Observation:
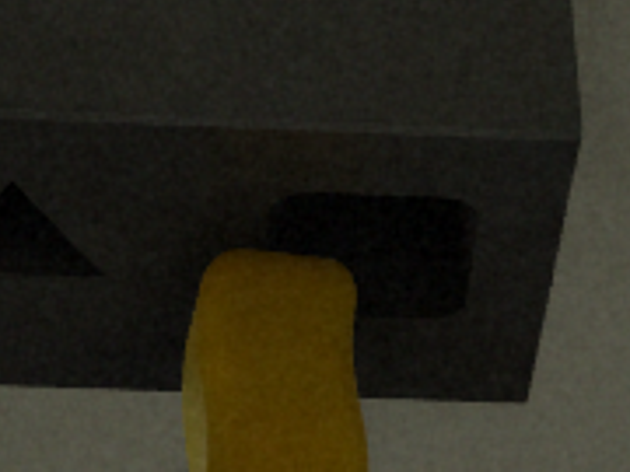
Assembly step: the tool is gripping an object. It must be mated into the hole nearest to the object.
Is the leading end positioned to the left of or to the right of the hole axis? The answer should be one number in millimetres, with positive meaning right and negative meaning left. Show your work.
Leading end at x=272, y=282, hole at x=369, y=257
Gap along the axis ≈ 1.9 mm
Pushed straight in, it lands at x=273, y=259
Its miss has a component of 96.0 px left
Scale that way ≈ 13.26 px/mm
Offset = 96.0 / 13.26 = 7.2 mm
=> -7.2

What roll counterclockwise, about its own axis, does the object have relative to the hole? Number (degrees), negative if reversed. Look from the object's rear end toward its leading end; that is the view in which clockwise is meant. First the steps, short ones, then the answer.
Across its leading end, its midline runs from x=203, y=275 to x=341, y=288
Matched to the hole, that would run from x=202, y=280 to x=342, y=283
So it's rolled about 7° clockwise
=> -7

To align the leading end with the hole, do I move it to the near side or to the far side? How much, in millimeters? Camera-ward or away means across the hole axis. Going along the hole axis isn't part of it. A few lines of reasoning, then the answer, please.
Leading end at x=272, y=282, hole at x=369, y=257
Gap along the axis ≈ 1.9 mm
Pushed straight in, it lands at x=273, y=259
Its miss has a component of 3.6 px to the far side
Scale that way ≈ 7.71 px/mm
Offset = 3.6 / 7.71 = 0.5 mm
=> 0.5 mm to the near side

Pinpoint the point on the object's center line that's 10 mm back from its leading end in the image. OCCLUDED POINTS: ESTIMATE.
x=270, y=402

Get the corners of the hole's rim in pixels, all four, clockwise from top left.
x=270, y=190, x=483, y=198, x=463, y=320, x=262, y=313

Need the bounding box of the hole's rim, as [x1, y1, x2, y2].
[262, 190, 483, 320]

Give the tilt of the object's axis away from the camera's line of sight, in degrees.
57

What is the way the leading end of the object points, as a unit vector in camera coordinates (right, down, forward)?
[-0.02, -0.67, 0.74]

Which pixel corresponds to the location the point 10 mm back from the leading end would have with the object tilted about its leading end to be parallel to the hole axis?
x=268, y=401
